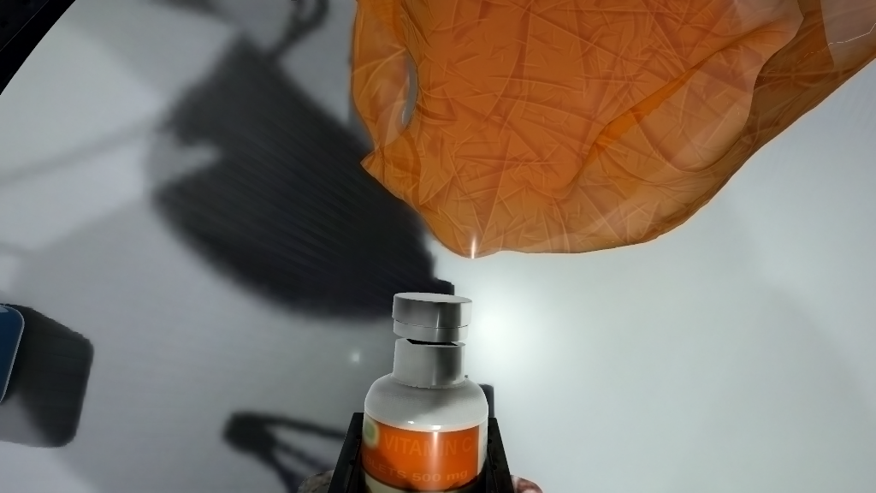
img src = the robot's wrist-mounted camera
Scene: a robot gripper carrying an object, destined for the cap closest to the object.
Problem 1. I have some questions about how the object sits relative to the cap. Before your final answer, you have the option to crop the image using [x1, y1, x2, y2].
[290, 213, 570, 493]
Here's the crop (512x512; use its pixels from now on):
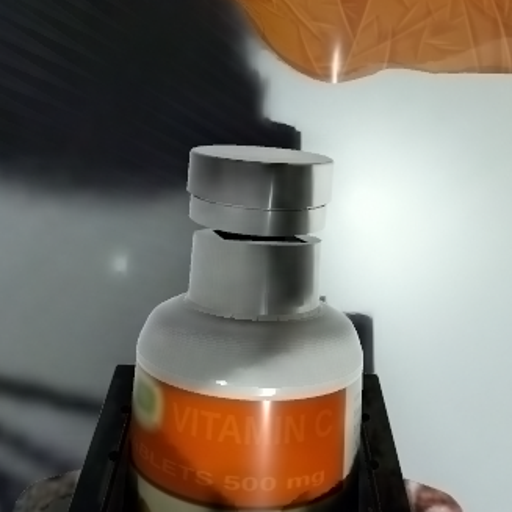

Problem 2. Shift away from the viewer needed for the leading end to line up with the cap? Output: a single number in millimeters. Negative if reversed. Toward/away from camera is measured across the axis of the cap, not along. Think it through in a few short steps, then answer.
Leading end at (257, 235), cap at (257, 217)
Gap along the axis ≈ 2.7 mm
Pushed straight in, it lands at (258, 225)
Its miss has a component of 7.3 px toward the viewer
Scale that way ≈ 0.88 px/mm
Offset = 7.3 / 0.88 = 8.3 mm
Answer: 8.3

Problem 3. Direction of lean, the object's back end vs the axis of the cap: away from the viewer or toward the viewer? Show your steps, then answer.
Leading end at (257, 235)
50 mm back along its center line: (243, 454)
If it were straight, that would be at (242, 438)
The difference has a component of 18.6 px toward the viewer
At about 2.65 px/mm, that's 18.6 / 2.65 = 7.0 mm
Its back end leans asin(7.0 / 50) = 8° that way, so its leading end points away from the viewer
Answer: Toward

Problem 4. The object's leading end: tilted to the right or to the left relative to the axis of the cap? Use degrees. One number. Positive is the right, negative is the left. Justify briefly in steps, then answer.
Leading end at (257, 235)
50 mm back along its center line: (243, 454)
If it were straight, that would be at (242, 438)
The difference has a component of 2.4 px to the right
At about 4.09 px/mm, that's 2.4 / 4.09 = 0.6 mm
Its back end leans asin(0.6 / 50) = 1° that way, so its leading end points to the left
Answer: -1

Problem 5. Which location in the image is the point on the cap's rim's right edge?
(323, 222)

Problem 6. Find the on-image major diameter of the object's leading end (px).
127 px

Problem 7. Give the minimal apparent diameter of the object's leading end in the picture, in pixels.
15 px

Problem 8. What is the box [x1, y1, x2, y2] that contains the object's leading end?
[194, 228, 321, 245]

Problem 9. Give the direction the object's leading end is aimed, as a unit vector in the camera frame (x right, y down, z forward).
[0.06, -0.98, 0.20]
